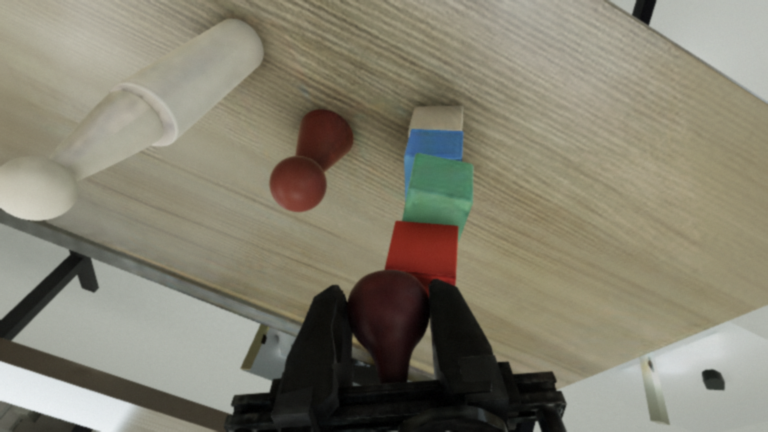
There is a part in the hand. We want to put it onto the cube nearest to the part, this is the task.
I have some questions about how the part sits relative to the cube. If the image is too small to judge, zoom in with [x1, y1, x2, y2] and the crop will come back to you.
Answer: [230, 180, 460, 410]
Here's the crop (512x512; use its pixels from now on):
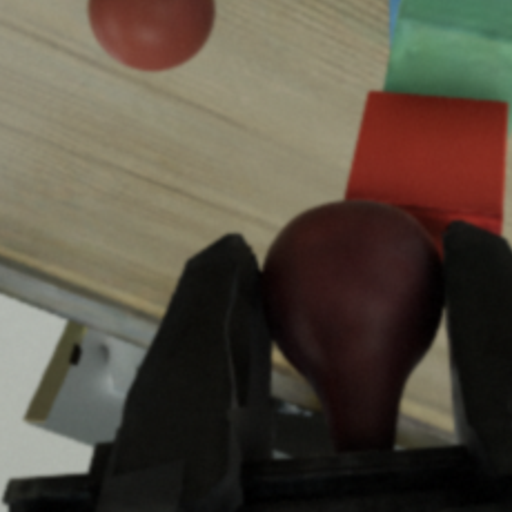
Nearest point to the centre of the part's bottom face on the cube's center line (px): (420, 280)
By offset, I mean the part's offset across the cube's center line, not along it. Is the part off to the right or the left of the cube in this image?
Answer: The left
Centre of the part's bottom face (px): (350, 245)
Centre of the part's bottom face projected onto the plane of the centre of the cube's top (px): (355, 219)
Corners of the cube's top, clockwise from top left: (342, 198), (504, 212), (497, 304), (354, 288)
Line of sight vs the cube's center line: 55°
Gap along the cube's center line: 6.1 mm
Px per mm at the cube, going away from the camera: 3.0
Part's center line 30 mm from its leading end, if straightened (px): (317, 399)
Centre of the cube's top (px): (423, 253)
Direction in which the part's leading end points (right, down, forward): [-0.05, -0.69, 0.72]
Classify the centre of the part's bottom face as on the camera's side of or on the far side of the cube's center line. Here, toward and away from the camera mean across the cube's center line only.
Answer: Camera's side
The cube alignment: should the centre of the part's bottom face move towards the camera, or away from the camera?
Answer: Away
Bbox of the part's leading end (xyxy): [271, 196, 428, 288]
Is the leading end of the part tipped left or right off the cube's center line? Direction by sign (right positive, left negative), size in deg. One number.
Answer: -13
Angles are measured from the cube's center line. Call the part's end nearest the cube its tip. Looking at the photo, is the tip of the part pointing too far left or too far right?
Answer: It's pointing too far left.
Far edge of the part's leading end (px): (345, 288)
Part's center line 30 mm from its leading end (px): (361, 402)
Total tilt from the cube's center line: 13°
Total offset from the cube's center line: 15.6 mm
